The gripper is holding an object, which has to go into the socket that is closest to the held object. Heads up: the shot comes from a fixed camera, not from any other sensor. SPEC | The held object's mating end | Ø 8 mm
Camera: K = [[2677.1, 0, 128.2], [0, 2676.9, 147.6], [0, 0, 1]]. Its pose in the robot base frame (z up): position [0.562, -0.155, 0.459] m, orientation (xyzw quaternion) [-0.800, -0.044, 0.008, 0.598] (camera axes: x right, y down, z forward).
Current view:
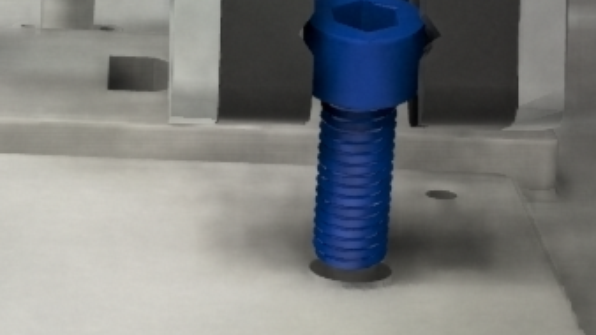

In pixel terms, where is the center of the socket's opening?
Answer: [350, 268]

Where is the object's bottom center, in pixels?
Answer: [349, 250]

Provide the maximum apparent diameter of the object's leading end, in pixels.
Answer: 75

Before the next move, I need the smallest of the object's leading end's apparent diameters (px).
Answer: 37

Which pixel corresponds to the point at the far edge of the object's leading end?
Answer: [350, 232]

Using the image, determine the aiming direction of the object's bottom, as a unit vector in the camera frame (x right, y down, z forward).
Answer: [-0.02, 0.88, 0.47]

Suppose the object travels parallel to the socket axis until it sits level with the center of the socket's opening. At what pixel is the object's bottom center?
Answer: [347, 282]

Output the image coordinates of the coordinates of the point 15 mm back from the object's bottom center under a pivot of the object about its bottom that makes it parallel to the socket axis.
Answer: [358, 118]

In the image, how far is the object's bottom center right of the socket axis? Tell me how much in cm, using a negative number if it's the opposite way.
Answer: -0.03

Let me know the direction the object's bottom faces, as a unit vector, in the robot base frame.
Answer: [0.00, 0.20, -0.98]

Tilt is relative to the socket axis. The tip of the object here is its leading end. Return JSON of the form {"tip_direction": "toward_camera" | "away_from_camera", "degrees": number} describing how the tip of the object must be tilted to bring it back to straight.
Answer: {"tip_direction": "toward_camera", "degrees": 11}

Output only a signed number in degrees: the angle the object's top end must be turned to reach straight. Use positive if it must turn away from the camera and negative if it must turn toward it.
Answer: 11

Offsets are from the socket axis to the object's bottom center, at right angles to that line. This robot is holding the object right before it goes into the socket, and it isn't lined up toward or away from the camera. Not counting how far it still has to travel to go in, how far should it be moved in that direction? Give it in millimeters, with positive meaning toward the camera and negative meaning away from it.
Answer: -4.8 mm

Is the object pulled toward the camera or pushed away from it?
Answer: pulled

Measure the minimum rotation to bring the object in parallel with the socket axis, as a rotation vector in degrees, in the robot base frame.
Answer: [-11, 0, 0]

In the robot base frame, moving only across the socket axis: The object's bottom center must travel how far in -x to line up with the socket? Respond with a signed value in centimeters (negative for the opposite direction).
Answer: -0.04
